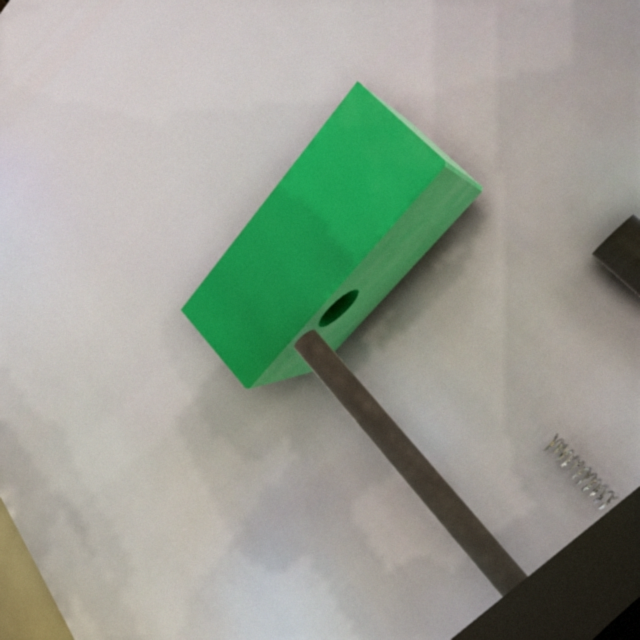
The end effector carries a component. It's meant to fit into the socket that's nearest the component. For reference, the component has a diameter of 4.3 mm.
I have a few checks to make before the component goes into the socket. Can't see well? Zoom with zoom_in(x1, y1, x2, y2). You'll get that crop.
zoom_in(130, 160, 520, 550)
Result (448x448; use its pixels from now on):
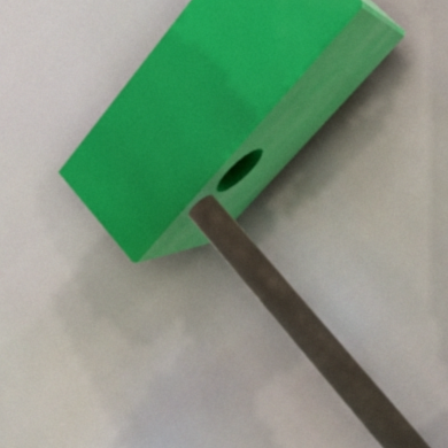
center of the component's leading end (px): [201, 206]
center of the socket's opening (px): [239, 170]
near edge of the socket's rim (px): [234, 163]
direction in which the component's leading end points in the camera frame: [-0.62, -0.71, 0.34]
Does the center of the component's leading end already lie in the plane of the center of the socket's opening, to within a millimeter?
no
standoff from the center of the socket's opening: 6 mm
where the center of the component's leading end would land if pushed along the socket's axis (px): [173, 174]
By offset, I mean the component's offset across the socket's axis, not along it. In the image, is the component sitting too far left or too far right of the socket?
Left
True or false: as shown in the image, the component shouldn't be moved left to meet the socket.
True
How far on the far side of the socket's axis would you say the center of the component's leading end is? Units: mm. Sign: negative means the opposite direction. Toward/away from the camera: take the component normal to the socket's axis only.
-21
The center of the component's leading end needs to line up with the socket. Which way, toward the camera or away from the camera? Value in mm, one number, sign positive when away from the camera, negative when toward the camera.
21
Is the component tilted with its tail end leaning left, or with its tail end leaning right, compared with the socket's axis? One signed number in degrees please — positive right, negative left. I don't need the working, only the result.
-1.1
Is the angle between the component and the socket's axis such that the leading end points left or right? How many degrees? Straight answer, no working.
right, 1.1°
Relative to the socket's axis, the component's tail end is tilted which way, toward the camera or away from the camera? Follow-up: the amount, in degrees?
toward, 4.0°
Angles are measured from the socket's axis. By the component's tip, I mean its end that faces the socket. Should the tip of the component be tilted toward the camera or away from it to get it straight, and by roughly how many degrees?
Toward the camera, 4.0°
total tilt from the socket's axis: 4.2°
